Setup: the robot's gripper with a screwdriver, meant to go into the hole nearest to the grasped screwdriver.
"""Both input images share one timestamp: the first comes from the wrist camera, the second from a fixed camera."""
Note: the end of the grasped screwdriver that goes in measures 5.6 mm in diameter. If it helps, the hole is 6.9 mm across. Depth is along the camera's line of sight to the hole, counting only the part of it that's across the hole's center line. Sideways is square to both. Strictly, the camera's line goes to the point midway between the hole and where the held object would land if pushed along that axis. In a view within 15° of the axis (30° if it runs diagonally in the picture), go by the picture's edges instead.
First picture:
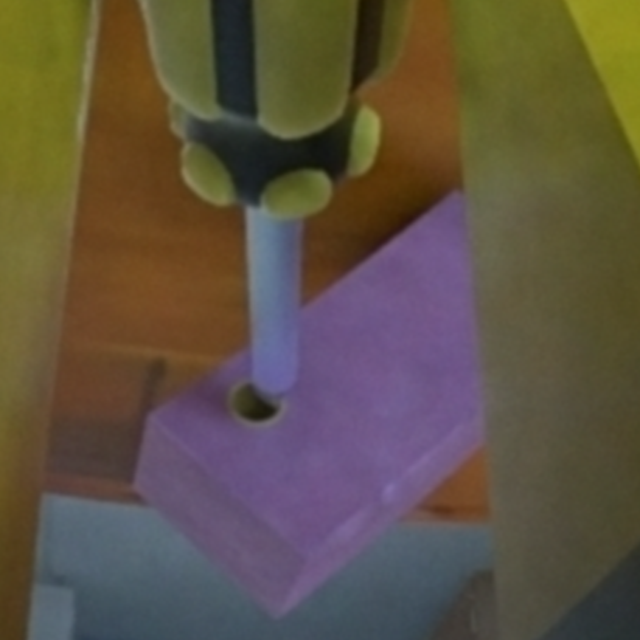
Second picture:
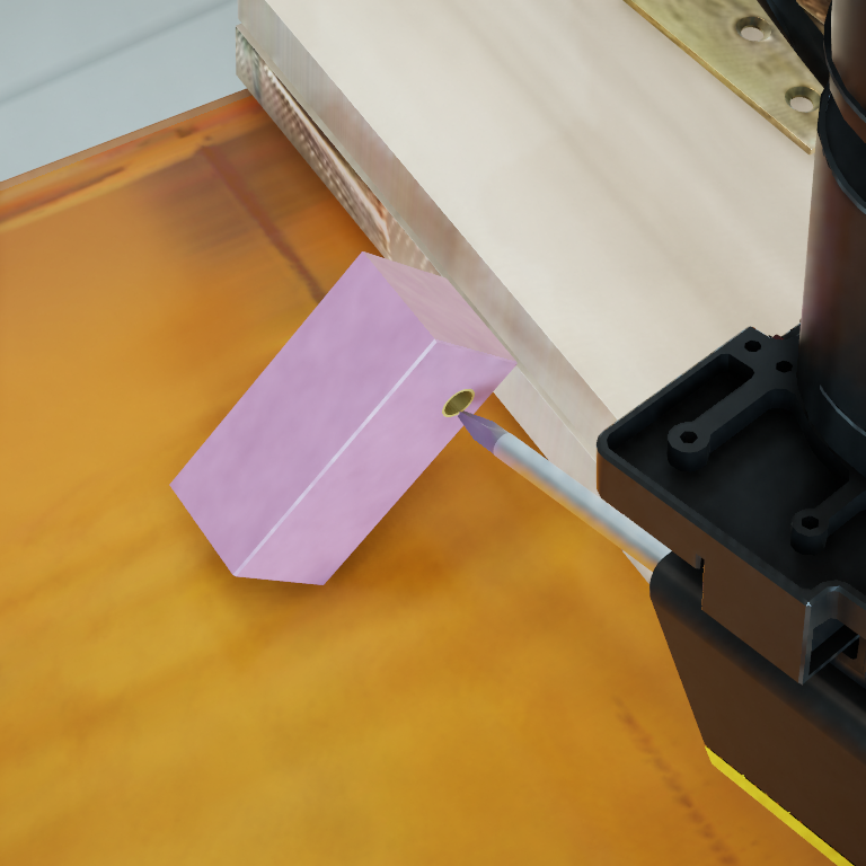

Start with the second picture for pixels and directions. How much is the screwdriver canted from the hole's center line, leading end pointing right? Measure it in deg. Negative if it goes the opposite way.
-12
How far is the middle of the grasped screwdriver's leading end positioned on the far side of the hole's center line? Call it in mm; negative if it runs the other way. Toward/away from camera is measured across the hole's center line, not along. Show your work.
The second picture: leading end at (460, 413), hole at (458, 403)
The first picture: leading end at (274, 402), hole at (256, 402)
Let g be the gap along the axis, d the offset away from the second picture's camera, and s the offset to the right in the second picture
s ≈ -1.0 mm
In the second picture it looks 2.0 mm out along the axis: 0.88 g + 0.47 d = 2.0
In the first picture it looks 2.4 mm across the axis (right is positive): -0.62 d - 0.79 s = 2.4
Solving: g = 3.7 mm, d = -2.6 mm
Final answer: -2.6
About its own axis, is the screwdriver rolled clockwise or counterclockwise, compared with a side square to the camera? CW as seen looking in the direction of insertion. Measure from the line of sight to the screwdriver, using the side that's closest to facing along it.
counterclockwise
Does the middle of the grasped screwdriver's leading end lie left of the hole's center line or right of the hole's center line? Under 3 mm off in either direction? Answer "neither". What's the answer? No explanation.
neither
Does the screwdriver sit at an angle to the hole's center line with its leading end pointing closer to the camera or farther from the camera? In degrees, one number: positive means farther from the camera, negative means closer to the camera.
7
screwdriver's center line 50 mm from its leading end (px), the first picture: (274, 271)
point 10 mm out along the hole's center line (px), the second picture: (485, 436)
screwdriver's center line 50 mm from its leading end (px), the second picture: (633, 539)
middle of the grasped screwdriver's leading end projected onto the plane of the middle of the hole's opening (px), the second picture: (450, 401)
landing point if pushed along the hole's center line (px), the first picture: (270, 414)
